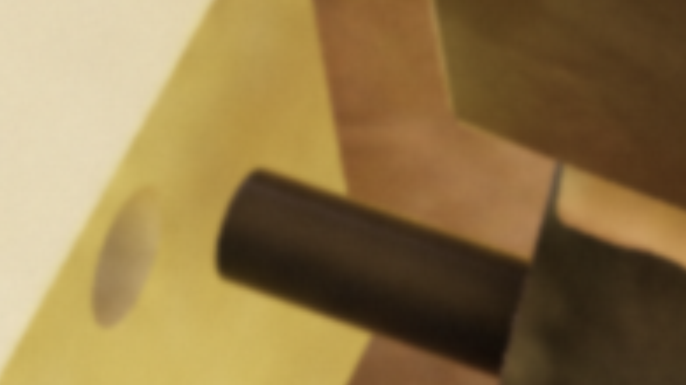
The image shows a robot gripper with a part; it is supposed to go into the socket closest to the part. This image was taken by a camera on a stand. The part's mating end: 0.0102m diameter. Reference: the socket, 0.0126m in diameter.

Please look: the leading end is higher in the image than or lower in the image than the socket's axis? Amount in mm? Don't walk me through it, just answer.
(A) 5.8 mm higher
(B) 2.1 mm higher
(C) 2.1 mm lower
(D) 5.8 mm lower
A
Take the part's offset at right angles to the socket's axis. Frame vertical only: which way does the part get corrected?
Toward the bottom
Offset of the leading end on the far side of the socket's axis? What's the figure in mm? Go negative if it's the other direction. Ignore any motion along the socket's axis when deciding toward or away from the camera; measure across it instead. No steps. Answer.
+1.4
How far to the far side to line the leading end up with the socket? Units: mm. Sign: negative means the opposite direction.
-1.4
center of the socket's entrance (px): (127, 257)
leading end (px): (237, 222)
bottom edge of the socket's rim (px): (103, 328)
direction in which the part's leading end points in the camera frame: [-0.90, -0.33, 0.29]
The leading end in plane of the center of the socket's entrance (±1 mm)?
no
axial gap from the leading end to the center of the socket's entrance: 7.8 mm
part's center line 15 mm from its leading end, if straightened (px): (401, 277)
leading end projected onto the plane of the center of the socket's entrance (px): (155, 194)
